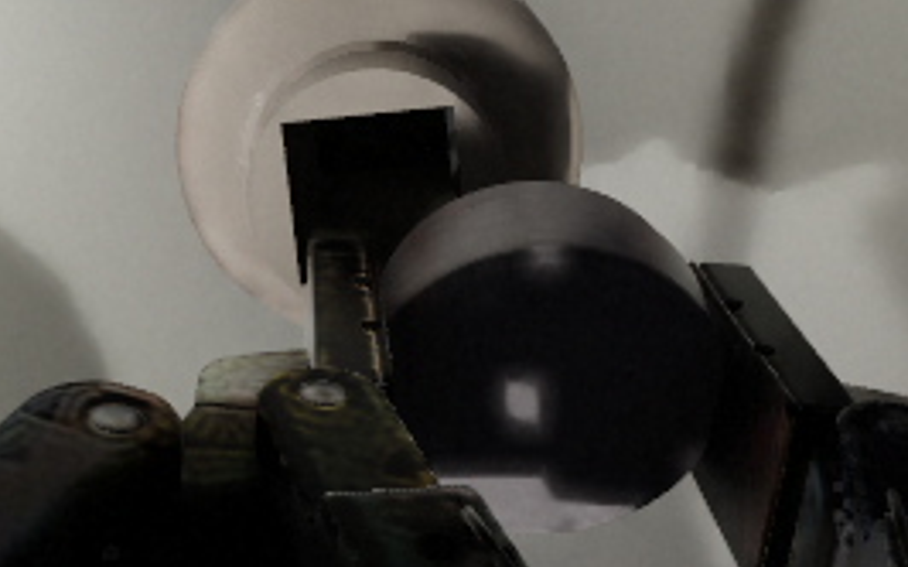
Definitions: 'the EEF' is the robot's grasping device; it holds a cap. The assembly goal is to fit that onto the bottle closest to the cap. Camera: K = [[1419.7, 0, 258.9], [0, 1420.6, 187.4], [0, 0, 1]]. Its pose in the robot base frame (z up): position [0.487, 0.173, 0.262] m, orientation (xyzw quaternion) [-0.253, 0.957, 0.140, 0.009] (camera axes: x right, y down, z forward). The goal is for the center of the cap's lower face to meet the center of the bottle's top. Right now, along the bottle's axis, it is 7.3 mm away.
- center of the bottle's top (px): (375, 197)
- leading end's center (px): (527, 314)
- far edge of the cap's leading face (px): (540, 434)
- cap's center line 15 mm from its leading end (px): (541, 391)
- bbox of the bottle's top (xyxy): [245, 69, 506, 320]
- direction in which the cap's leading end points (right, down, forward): [0.06, -0.49, 0.87]
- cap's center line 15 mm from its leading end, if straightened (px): (540, 362)
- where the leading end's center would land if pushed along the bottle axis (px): (521, 294)
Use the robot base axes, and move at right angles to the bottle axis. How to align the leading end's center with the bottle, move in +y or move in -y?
-y
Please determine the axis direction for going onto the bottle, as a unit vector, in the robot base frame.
[0.00, 0.00, -1.00]
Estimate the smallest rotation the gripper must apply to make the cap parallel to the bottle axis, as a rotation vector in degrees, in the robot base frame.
[11, 8, 0]
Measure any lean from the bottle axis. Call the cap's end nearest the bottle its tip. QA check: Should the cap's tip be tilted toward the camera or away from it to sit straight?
The tip should be tilted 14° away from the camera.
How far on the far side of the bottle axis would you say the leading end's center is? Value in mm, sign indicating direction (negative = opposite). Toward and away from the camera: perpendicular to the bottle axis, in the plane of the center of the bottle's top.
15
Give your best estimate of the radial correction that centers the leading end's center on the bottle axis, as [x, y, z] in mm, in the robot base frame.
[21.9, -1.5, 0.0]
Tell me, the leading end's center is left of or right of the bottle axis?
right
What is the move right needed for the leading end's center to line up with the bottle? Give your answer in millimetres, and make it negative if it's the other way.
-16
